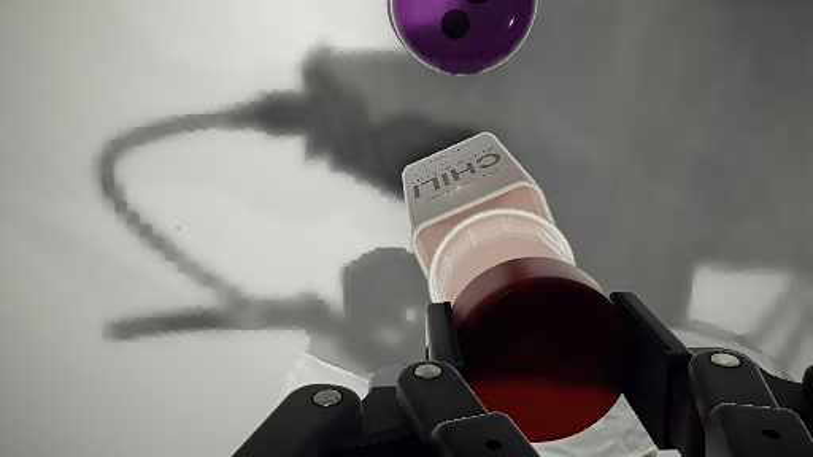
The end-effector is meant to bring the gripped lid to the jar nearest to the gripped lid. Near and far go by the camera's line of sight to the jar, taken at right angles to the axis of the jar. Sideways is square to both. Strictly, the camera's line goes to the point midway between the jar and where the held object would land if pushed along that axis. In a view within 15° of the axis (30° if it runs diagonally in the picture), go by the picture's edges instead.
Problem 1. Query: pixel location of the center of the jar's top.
[511, 298]
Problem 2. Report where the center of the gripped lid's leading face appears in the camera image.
[529, 338]
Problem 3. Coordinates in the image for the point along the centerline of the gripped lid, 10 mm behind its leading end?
[538, 356]
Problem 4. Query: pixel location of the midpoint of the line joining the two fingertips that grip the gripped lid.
[527, 328]
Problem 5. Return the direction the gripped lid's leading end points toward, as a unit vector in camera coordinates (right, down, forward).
[-0.02, -0.27, 0.96]
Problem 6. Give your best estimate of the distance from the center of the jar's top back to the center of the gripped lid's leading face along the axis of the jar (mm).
9 mm
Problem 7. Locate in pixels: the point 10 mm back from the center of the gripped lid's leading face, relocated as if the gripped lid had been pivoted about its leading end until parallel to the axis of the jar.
[538, 357]
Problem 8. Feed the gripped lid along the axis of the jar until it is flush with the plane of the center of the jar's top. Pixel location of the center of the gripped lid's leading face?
[522, 322]
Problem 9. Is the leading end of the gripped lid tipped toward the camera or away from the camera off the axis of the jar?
away
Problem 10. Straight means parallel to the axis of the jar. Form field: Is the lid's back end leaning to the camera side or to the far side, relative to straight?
The back end leans 3° to the camera side.
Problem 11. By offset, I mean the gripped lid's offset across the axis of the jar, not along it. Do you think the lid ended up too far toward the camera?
No
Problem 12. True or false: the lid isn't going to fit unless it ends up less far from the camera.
True
